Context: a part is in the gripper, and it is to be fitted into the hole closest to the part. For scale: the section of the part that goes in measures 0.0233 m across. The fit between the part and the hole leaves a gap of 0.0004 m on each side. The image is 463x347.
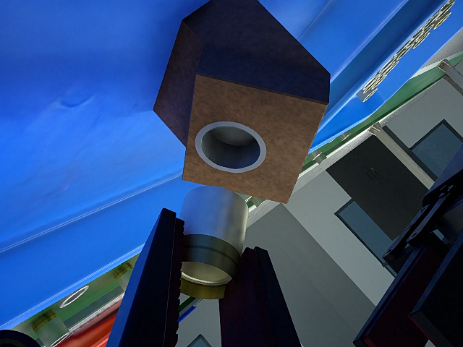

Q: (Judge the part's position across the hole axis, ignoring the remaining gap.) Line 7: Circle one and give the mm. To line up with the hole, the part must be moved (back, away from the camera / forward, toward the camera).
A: Back, away from the camera, 3.0 mm

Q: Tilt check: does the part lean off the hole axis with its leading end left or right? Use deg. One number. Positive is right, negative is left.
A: 0

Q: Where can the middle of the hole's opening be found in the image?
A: (230, 148)

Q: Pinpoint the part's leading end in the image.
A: (216, 206)

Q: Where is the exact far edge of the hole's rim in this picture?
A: (225, 167)

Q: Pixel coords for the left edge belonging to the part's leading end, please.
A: (184, 199)

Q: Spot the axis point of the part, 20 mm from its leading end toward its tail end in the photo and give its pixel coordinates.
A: (205, 254)

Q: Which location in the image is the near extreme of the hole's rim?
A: (235, 127)

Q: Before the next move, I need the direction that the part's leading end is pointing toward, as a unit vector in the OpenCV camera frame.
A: [0.16, -0.74, 0.65]

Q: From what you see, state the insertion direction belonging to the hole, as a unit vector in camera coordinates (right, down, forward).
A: [0.16, -0.74, 0.65]

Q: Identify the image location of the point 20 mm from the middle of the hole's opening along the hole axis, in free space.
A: (221, 186)

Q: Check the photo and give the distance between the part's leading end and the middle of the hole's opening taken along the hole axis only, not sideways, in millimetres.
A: 32.1

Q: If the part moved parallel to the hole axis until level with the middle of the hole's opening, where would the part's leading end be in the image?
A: (231, 143)

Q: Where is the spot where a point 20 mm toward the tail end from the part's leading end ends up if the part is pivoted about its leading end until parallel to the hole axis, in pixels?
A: (205, 254)

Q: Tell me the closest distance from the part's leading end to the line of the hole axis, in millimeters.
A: 3.0
